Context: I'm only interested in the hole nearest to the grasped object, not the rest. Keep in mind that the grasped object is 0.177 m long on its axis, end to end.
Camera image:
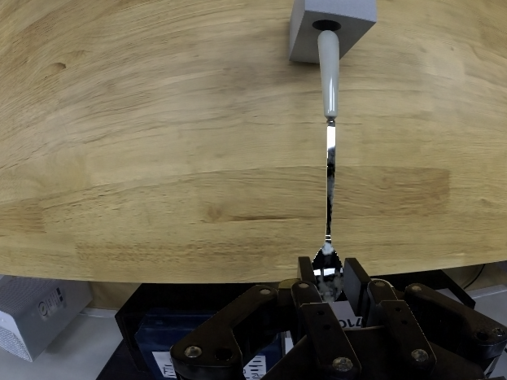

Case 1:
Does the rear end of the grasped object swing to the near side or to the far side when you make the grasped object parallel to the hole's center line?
Far side
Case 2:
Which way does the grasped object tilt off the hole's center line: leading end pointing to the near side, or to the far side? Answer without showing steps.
Far side
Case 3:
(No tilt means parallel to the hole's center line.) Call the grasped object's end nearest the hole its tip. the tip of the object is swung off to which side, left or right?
left
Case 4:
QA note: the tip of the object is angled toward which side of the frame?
Left
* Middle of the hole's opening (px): [326, 25]
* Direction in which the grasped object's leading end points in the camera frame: [0.01, -0.98, -0.22]
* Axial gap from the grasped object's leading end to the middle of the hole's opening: 0.35 cm
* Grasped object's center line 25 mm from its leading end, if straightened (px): [327, 64]
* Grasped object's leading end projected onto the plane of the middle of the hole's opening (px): [327, 26]
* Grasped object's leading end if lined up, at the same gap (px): [326, 30]
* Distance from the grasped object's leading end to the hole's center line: 0.18 cm
